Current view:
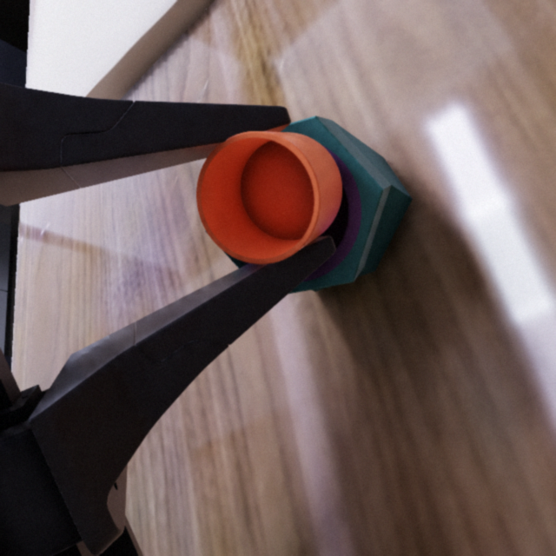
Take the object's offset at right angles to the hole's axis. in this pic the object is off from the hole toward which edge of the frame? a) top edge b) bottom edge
a
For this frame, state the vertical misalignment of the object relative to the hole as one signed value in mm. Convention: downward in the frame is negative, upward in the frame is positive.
+5.5 mm
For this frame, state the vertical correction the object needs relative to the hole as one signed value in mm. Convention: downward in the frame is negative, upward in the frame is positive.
-5.5 mm
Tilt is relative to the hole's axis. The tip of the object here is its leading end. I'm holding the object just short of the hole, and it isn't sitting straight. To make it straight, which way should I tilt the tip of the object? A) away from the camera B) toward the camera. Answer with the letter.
A
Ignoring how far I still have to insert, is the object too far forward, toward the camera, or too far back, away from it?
It's too far forward.
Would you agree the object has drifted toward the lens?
Yes
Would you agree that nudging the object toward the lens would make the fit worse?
Yes
